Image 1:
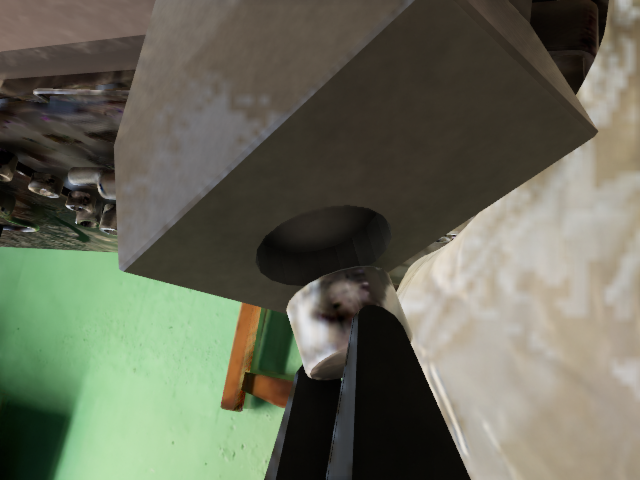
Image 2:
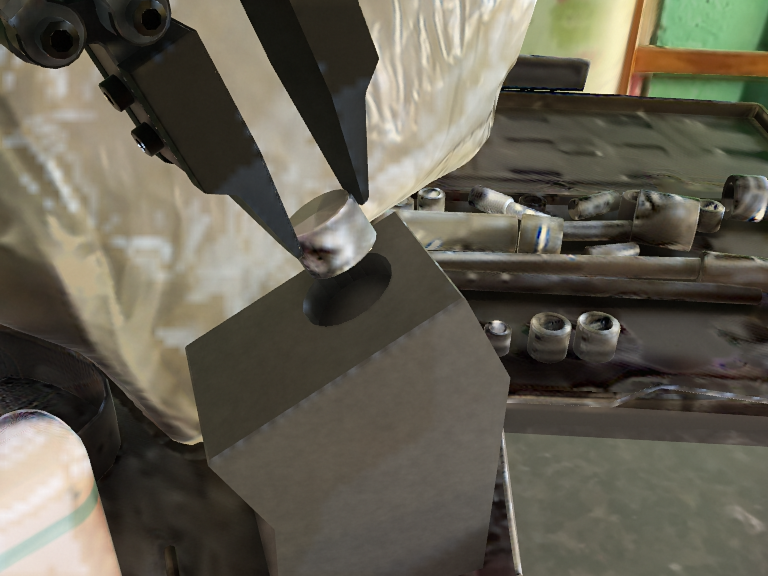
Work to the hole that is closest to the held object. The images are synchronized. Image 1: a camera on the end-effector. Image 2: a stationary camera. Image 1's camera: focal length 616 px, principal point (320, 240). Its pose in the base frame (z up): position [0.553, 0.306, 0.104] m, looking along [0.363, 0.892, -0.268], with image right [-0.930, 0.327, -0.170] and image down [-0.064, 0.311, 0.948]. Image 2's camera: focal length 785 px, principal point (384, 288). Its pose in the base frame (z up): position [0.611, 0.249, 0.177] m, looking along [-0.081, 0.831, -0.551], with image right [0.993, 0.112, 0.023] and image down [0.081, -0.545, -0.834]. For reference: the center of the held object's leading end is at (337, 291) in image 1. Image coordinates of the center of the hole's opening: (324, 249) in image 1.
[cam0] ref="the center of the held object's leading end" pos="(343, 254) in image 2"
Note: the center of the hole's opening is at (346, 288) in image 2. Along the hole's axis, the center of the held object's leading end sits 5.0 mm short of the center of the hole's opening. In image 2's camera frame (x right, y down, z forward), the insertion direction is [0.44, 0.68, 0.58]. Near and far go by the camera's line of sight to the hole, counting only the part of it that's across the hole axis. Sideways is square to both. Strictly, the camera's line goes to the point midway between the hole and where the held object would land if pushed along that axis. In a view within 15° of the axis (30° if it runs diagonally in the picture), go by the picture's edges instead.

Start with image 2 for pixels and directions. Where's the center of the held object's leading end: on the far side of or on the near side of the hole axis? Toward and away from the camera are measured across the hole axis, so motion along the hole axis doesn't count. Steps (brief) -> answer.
Image 2: leading end at (343, 254), hole at (346, 288)
Image 1: leading end at (337, 291), hole at (324, 249)
Let g be the gap along the axis, d the offset away from image 2's camera, and s the offset to the right in image 2
s ≈ 3.7 mm
In image 2 it looks 6.8 mm out along the axis: 0.83 g + 0.56 d - 0.01 s = 6.8
In image 1 it looks 0.2 mm across the axis (right is positive): 0.63 d - 0.78 s = 0.2
Solving: g = 4.9 mm, d = 4.9 mm
=> Far side
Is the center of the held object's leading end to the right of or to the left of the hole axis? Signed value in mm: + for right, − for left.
3.7
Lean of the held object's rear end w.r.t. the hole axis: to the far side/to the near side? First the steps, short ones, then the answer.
Leading end at (343, 254)
10 mm back along its center line: (320, 220)
If it were straight, that would be at (321, 222)
The difference has a component of 3.0 px to the far side
At about 2.21 px/mm, that's 3.0 / 2.21 = 1.4 mm
Its rear end leans asin(1.4 / 10) = 8° that way, so its leading end points to the near side
=> Far side
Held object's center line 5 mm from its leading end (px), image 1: (346, 318)
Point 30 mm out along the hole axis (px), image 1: (371, 428)
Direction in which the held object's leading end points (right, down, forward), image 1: [-0.31, -0.84, 0.45]
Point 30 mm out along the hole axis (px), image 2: (277, 188)
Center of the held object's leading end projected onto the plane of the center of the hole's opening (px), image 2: (353, 269)
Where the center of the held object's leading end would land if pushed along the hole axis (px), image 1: (330, 266)
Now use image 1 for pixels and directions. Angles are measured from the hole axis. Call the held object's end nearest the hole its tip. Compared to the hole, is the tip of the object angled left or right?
Left.
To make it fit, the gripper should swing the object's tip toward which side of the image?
Right
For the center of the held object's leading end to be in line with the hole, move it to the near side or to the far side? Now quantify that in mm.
Near side, 6.1 mm
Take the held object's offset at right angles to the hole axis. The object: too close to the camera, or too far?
Too far
